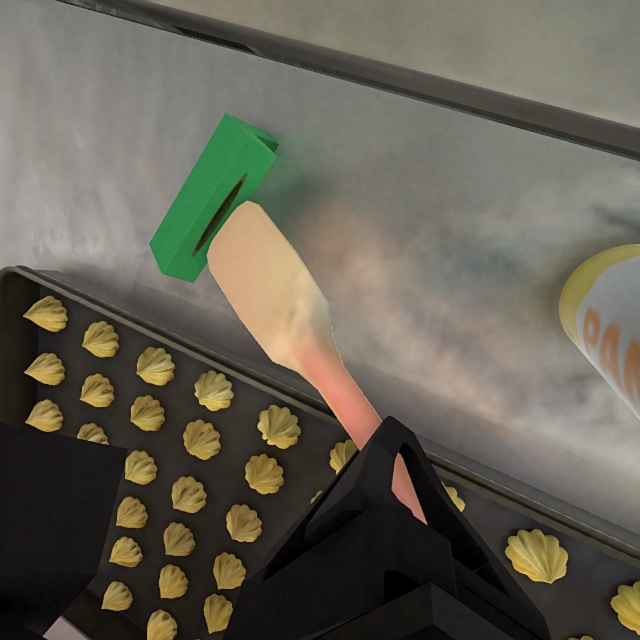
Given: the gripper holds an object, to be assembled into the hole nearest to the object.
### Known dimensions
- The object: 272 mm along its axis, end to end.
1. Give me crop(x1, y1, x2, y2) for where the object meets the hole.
crop(120, 130, 450, 460)
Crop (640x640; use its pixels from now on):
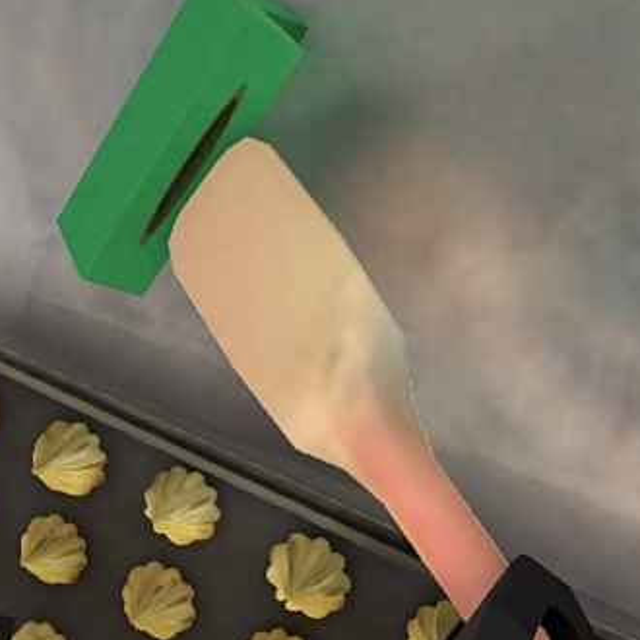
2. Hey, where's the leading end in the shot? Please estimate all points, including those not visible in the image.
(201,184)
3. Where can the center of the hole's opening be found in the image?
(190,168)
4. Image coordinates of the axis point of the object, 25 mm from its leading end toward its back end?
(240,240)
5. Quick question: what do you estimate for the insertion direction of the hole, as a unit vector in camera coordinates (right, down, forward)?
[-0.49, -0.66, 0.56]
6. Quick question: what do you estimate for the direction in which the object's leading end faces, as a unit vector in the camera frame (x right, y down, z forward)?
[-0.54, -0.74, 0.40]
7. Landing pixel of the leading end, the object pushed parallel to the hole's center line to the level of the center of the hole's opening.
(197,178)
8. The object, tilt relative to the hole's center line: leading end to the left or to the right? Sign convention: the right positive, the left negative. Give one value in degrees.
-1
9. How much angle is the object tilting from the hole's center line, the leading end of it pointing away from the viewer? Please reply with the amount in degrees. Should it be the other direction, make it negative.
-11
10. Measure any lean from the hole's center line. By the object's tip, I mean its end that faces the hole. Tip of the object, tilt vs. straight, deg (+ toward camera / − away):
11°
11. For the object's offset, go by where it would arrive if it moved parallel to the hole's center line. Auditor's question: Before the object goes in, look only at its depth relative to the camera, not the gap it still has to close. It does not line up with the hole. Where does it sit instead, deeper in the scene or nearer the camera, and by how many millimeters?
Deeper in the scene, 4.0 mm
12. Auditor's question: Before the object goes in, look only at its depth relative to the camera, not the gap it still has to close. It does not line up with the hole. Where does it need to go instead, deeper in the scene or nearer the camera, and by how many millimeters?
Nearer the camera, 4.0 mm
